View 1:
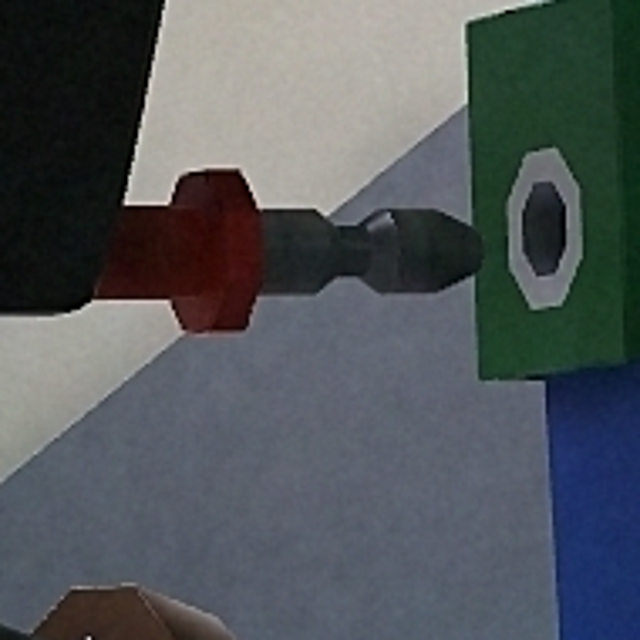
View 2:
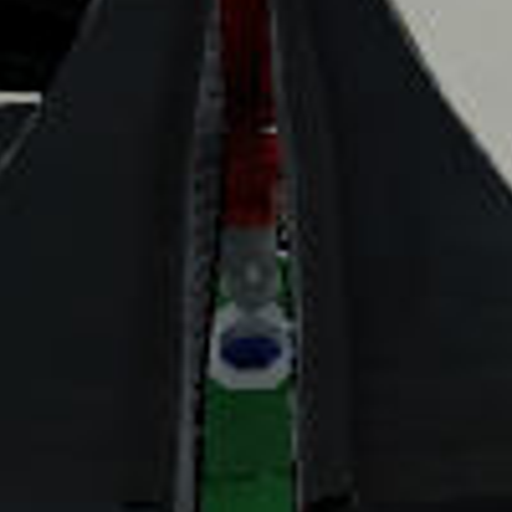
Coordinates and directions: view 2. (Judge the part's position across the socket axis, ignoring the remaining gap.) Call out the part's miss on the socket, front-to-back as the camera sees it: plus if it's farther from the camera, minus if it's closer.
+1.6 mm
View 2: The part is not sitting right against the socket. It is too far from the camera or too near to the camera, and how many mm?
Too far from the camera, by 1.6 mm.
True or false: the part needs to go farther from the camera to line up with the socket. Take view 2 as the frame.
False
